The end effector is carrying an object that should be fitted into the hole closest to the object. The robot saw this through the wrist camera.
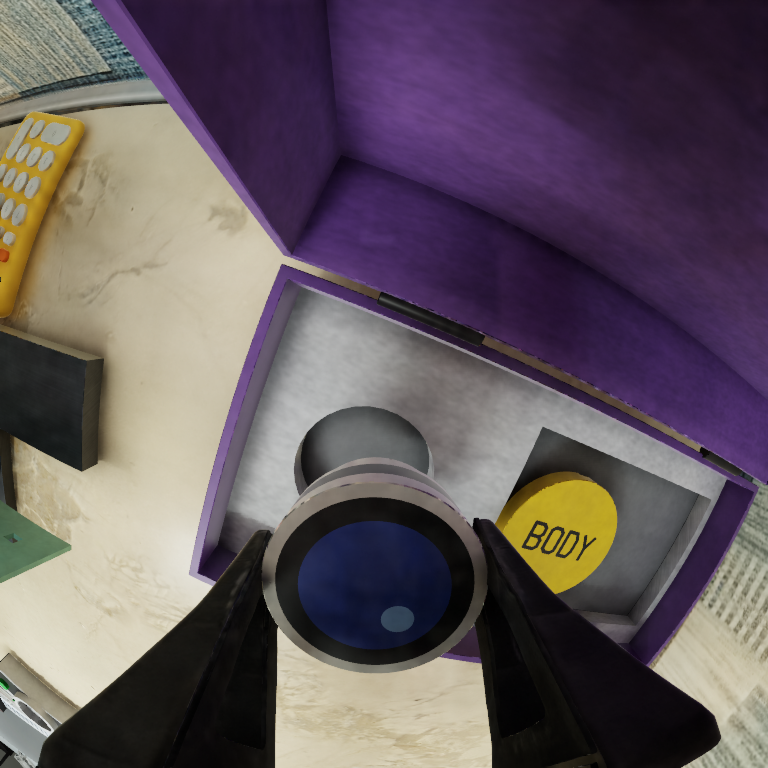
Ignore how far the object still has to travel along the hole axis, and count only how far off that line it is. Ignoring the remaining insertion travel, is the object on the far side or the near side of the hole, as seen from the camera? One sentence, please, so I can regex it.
It is on the far side.
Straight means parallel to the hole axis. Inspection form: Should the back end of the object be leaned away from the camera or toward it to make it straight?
The back end should be leaned 9° away from the camera.
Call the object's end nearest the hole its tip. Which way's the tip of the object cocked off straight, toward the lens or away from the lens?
Away
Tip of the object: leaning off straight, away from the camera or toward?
Away
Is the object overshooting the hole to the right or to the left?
right
